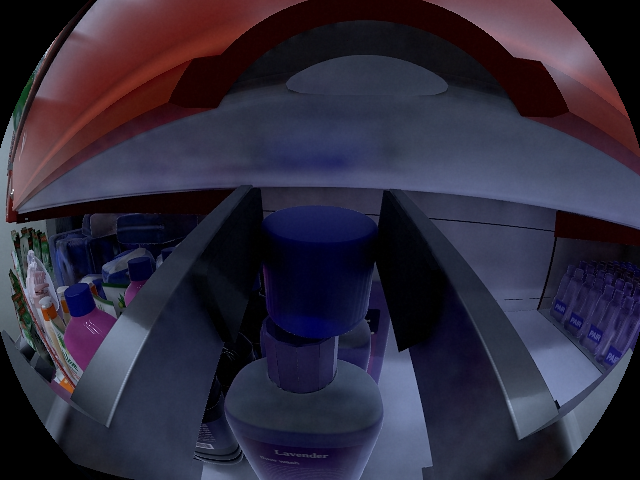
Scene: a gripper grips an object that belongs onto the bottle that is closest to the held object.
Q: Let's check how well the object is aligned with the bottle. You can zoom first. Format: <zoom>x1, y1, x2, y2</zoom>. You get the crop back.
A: <zoom>160, 120, 430, 390</zoom>
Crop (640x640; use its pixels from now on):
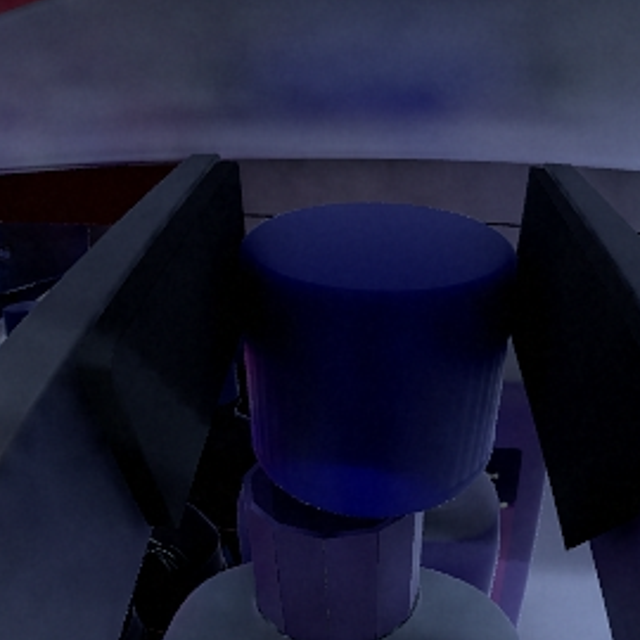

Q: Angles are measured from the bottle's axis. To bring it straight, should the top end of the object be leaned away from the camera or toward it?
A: Lean it 11.1 degrees away from the camera.

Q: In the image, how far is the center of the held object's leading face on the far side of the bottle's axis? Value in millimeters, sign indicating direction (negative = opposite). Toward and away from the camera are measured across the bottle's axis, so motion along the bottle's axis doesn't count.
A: -5

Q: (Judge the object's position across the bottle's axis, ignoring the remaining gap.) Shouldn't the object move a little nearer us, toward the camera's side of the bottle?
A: No

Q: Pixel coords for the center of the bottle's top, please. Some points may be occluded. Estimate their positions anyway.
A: [332, 481]

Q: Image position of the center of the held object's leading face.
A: [372, 429]

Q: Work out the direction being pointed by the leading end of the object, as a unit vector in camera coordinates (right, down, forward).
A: [-0.03, 0.92, 0.40]

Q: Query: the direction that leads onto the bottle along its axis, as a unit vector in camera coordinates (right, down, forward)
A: [-0.01, 0.98, 0.22]

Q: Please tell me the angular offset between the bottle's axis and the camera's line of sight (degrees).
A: 56.7°

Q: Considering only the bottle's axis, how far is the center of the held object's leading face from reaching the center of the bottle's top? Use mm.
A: 13 mm

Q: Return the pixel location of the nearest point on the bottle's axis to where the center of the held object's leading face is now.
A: [330, 416]
